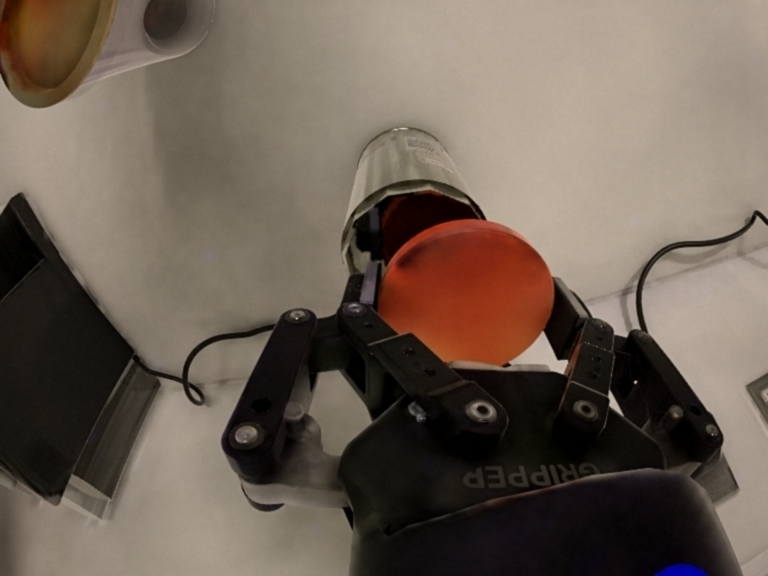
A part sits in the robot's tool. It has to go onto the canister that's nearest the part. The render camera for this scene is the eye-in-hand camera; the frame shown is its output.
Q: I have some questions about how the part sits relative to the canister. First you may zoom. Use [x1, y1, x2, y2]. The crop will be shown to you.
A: [300, 60, 700, 460]
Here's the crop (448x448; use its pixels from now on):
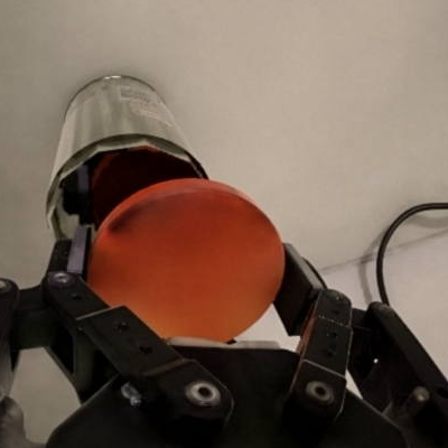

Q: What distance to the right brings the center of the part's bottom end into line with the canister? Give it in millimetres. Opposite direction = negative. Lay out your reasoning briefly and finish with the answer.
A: Leading end at (184, 268), canister at (132, 225)
Gap along the axis ≈ 16.2 mm
Pushed straight on, it lands at (177, 244)
Its miss has a component of 39.8 px to the right
Scale that way ≈ 2.4 px/mm
Offset = 39.8 / 2.4 = 16.6 mm
So: -16.6

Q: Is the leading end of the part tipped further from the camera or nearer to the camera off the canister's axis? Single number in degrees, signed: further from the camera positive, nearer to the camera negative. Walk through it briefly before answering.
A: If it were straight, the part would be seen about 40° from end-on
It's seen about 36° from end-on
Its tail end leans 40 - 36 = 4° nearer to the camera, so its leading end points further from the camera
So: 4

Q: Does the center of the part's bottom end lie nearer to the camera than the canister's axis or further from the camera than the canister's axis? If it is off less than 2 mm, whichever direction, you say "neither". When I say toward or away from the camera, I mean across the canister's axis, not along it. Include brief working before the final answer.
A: Leading end at (184, 268), canister at (132, 225)
Gap along the axis ≈ 16.2 mm
Pushed straight on, it lands at (177, 244)
Its miss has a component of 28.7 px further from the camera
Scale that way ≈ 1.99 px/mm
Offset = 28.7 / 1.99 = 14.4 mm
So: further

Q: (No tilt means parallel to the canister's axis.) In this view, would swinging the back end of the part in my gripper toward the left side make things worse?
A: Yes

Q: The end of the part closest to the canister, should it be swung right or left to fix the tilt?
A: It should be swung left.
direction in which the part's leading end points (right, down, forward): [0.05, -0.55, 0.84]
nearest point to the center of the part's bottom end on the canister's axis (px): (136, 248)
